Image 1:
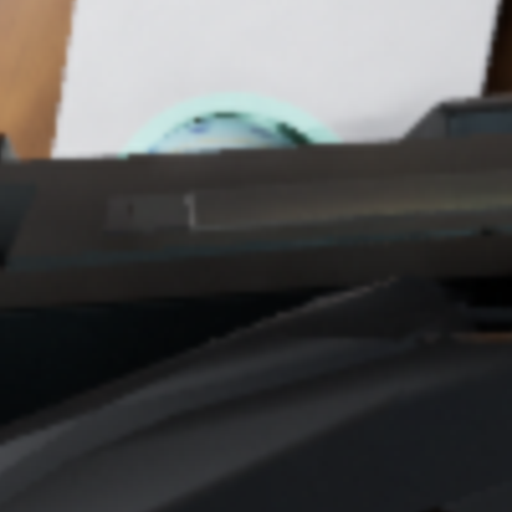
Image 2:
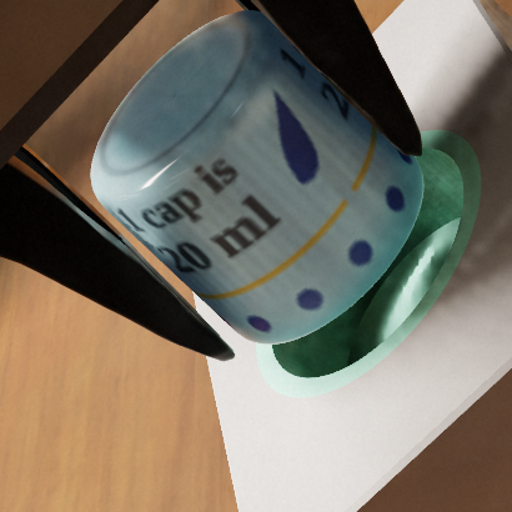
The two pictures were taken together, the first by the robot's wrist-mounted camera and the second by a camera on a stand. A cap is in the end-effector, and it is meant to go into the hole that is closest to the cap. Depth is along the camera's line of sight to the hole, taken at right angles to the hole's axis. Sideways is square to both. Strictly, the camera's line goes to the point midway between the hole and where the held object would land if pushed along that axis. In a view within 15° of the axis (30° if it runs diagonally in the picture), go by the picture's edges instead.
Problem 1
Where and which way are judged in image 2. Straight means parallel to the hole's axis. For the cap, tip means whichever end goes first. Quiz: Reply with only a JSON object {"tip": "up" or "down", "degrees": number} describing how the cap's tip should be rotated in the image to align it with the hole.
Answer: {"tip": "up", "degrees": 6}
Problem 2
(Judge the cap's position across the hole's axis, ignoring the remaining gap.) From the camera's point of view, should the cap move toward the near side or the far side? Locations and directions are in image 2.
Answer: Toward the near side.
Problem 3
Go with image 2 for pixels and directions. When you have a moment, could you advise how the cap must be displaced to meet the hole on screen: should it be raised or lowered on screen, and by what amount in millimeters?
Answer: Raised, 1.4 mm
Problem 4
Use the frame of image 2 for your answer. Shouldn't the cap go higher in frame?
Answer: Yes
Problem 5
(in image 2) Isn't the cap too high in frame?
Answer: No
